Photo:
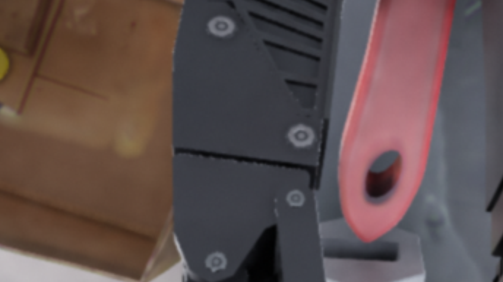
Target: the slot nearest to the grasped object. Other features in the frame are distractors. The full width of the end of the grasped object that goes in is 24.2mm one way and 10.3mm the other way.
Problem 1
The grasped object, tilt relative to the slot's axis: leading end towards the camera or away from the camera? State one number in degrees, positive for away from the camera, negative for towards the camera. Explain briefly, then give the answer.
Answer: If it were straight, the grasped object would be seen about 60° from end-on
It's seen about 43° from end-on
Its back end leans 60 - 43 = 17° towards the camera, so its leading end points away from the camera
So: 17
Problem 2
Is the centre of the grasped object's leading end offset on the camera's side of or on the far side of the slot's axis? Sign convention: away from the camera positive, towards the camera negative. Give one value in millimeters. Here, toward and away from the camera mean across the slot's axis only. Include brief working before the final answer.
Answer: Leading end at [366, 233], slot at [359, 249]
Gap along the axis ≈ 5.8 mm
Pushed straight in, it lands at [364, 249]
Its miss has a component of 0.7 px away from the camera
Scale that way ≈ 1.7 px/mm
Offset = 0.7 / 1.7 = 0.4 mm
So: 0.4
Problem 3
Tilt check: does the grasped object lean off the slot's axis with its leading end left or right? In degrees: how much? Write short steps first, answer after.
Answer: Leading end at [366, 233]
50 mm back along its center line: [393, 107]
If it were straight, that would be at [382, 80]
The difference has a component of 13.5 px right
At about 3.64 px/mm, that's 13.5 / 3.64 = 3.7 mm
Its back end leans asin(3.7 / 50) = 4° that way, so its leading end points left
So: left, 4 degrees
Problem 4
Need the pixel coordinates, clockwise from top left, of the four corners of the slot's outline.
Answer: [318, 237], [398, 242], [401, 262], [317, 257]
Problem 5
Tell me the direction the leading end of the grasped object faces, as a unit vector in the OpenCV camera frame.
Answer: [-0.17, 0.75, 0.64]
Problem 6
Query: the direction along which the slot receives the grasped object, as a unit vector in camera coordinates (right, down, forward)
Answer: [-0.10, 0.91, 0.40]
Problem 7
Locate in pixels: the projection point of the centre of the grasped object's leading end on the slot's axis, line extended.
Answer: [361, 233]
